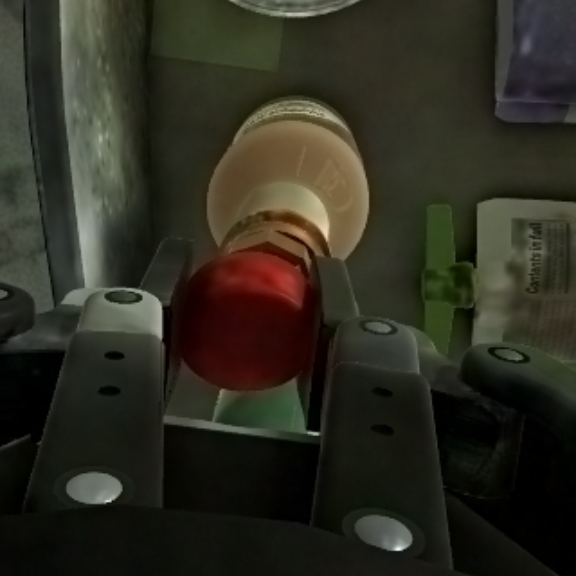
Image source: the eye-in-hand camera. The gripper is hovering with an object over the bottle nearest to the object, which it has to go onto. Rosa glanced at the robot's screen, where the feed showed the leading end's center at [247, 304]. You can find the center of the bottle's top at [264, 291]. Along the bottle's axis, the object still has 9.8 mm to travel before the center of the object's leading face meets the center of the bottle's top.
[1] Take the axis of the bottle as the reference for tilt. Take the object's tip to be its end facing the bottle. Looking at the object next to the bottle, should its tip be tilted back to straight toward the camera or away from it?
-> Its tip should be tilted back away from the camera.

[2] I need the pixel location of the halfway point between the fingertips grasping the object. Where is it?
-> [247, 295]

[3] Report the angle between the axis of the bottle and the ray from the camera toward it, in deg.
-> 19

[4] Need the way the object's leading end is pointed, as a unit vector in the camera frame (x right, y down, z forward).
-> [0.13, -0.51, 0.85]

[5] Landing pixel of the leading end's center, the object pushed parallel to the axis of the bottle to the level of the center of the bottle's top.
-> [251, 288]

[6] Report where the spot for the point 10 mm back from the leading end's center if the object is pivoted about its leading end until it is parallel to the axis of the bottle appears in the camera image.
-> [242, 323]

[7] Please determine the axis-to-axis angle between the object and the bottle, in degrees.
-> 14
